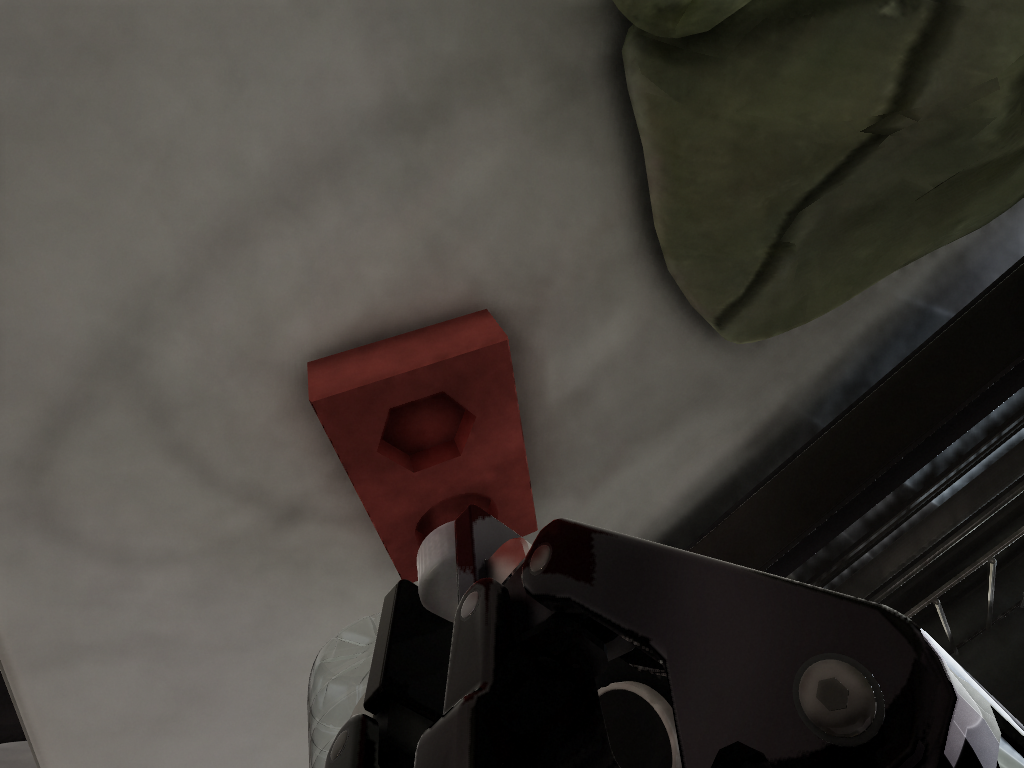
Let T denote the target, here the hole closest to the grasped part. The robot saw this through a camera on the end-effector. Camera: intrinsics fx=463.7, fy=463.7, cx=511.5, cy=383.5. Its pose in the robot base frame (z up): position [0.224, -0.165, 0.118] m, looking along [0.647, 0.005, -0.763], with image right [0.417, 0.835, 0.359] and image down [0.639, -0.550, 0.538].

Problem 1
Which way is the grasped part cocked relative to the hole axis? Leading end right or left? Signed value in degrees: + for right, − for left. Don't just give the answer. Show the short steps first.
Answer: Leading end at (462, 556)
10 mm back along its center line: (466, 581)
If it were straight, that would be at (472, 585)
The difference has a component of 4.2 px left
At about 3.62 px/mm, that's 4.2 / 3.62 = 1.2 mm
Its rear end leans asin(1.2 / 10) = 7° that way, so its leading end points right
Answer: 7
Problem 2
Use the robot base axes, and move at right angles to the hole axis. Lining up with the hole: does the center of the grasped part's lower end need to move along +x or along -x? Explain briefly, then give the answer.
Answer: Move right ≈ 1.8 mm, along [0.32, 0.95, 0.00]
Move farther from the camera ≈ 5.1 mm, along [0.95, -0.32, 0.00]
x: 1.8 × 0.32 + 5.1 × 0.95 = 5.4 mm
Answer: +x
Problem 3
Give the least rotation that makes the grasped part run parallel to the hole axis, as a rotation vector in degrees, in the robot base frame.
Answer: [-2, 16, 0]
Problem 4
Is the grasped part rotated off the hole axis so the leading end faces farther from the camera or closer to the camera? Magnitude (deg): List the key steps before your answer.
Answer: Leading end at (462, 556)
10 mm back along its center line: (466, 581)
If it were straight, that would be at (472, 585)
The difference has a component of 4.9 px closer to the camera
At about 1.93 px/mm, that's 4.9 / 1.93 = 2.5 mm
Its rear end leans asin(2.5 / 10) = 14° that way, so its leading end points farther from the camera
Answer: 14° farther
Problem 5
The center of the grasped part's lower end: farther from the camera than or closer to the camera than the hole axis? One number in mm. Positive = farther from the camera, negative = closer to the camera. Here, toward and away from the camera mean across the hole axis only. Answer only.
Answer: -5.1
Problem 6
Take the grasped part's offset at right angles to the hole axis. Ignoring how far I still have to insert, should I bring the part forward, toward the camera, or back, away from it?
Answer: I should bring it back.
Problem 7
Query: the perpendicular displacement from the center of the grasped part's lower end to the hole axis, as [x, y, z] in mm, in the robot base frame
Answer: [5.4, 0.1, 0.0]
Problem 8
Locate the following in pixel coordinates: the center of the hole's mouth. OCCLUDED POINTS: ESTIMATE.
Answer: (457, 524)
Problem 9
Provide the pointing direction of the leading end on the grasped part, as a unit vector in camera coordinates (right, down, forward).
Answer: [-0.20, -0.36, 0.91]
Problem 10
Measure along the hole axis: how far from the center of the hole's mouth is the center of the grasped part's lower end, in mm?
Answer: 15.5 mm
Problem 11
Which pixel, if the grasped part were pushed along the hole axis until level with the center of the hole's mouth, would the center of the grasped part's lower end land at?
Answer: (449, 517)
